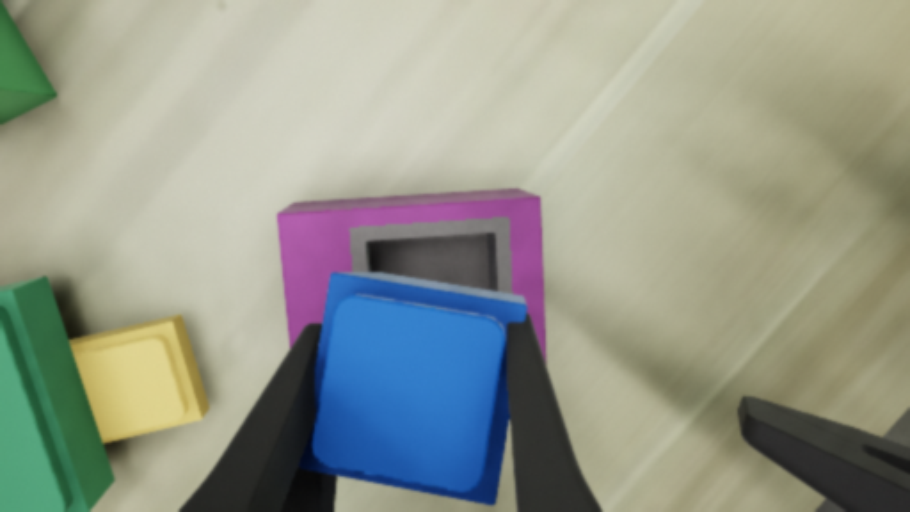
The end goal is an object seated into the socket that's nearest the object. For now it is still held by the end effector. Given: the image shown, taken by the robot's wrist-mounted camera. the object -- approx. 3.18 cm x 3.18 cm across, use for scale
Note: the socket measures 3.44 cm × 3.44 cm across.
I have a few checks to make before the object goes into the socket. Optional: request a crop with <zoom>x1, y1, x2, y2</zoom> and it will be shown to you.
<zoom>210, 102, 620, 512</zoom>
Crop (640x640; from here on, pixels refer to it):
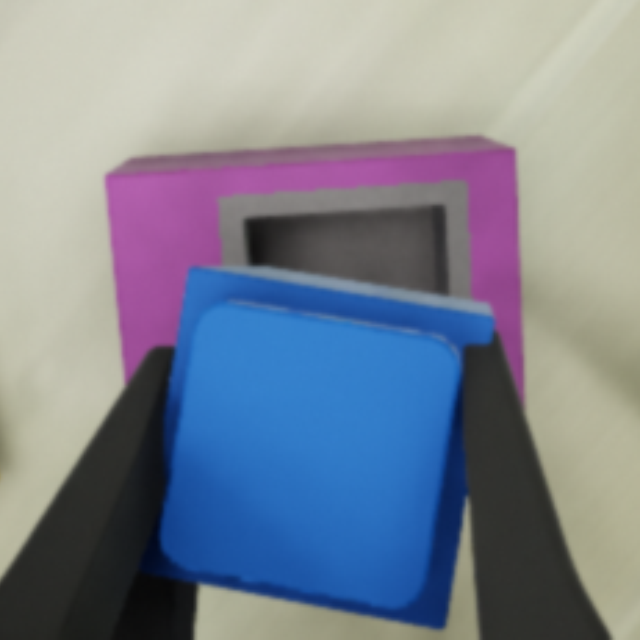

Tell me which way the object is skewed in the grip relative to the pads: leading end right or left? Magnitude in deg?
0°

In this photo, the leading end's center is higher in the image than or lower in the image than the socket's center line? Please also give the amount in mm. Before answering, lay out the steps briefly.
Leading end at (356, 400), socket at (350, 310)
Gap along the axis ≈ 40.2 mm
Pushed straight in, it lands at (341, 328)
Its miss has a component of 18.3 px down in the image
Scale that way ≈ 5.68 px/mm
Offset = 18.3 / 5.68 = 3.2 mm
Answer: lower, 3.2 mm

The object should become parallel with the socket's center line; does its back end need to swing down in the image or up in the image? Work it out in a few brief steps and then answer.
Leading end at (356, 400)
30 mm back along its center line: (326, 433)
If it were straight, that would be at (375, 484)
The difference has a component of 48.8 px up in the image
At about 8.78 px/mm, that's 48.8 / 8.78 = 5.6 mm
Its back end leans asin(5.6 / 30) = 11° that way, so its leading end points down in the image
Answer: down

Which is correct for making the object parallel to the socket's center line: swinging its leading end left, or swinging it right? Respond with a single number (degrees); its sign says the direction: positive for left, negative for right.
+10

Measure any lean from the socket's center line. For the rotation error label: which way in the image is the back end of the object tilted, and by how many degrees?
Left, 10°

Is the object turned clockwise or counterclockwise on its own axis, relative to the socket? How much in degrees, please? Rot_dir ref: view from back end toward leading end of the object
clockwise, 12°

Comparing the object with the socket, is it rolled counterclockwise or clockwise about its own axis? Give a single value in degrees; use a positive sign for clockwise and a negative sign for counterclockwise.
+12

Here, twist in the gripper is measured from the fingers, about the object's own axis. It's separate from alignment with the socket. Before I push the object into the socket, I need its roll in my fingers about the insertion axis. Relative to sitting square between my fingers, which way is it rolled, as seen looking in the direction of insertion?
Clockwise

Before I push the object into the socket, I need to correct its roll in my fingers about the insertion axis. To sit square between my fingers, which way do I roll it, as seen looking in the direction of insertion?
Counterclockwise
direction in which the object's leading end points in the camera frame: [0.09, 0.02, 1.00]
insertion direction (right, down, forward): [-0.09, -0.16, 0.98]
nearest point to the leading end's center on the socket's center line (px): (369, 376)
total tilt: 15°
